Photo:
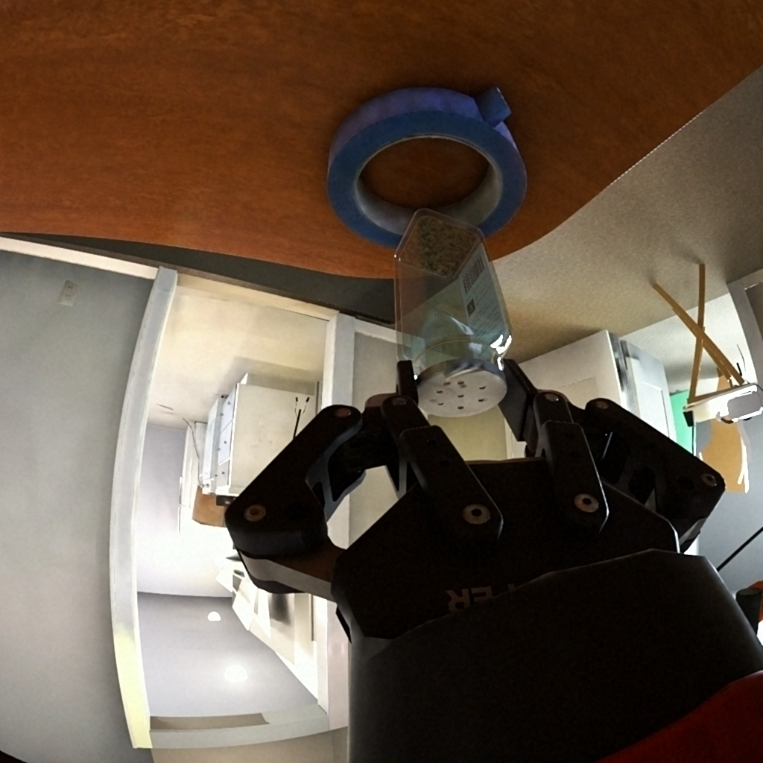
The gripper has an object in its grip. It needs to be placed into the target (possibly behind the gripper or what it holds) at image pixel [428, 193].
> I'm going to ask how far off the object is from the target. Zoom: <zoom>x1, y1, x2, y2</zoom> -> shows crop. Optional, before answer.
<zoom>180, 50, 600, 470</zoom>
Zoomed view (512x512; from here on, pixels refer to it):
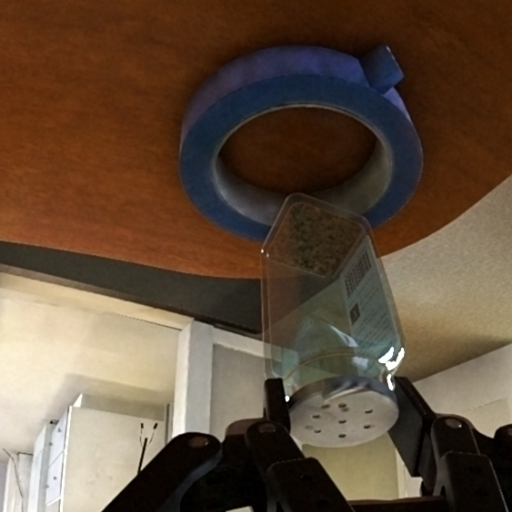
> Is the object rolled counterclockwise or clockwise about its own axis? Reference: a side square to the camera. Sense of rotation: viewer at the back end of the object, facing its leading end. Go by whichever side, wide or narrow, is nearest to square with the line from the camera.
Clockwise
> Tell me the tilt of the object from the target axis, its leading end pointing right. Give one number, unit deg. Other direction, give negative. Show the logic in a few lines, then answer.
Leading end at [313, 235]
50 mm back along its center line: [324, 305]
If it were straight, that would be at [321, 323]
The difference has a component of 4.5 px right
At about 2.35 px/mm, that's 4.5 / 2.35 = 1.9 mm
Its back end leans asin(1.9 / 50) = 2° that way, so its leading end points left
Final answer: -2
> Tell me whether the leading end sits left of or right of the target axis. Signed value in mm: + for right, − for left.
1.9
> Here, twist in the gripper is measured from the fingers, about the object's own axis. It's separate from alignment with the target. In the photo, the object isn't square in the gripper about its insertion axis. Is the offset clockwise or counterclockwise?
Clockwise
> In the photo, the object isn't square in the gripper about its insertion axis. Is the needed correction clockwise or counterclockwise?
Counterclockwise
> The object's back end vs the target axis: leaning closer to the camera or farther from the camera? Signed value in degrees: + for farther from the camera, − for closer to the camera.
-14
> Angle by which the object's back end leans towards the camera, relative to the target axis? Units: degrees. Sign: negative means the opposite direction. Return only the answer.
14
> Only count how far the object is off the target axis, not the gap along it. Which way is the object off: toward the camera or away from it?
Away from the camera, 33.1 mm.
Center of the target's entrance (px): [302, 175]
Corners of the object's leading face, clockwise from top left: [290, 188], [370, 217], [331, 276], [258, 253]
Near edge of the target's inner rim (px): [293, 105]
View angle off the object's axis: 36°
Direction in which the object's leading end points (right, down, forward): [0.01, -0.84, 0.55]
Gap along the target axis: 8.6 mm
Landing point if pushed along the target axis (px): [311, 222]
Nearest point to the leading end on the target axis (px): [304, 188]
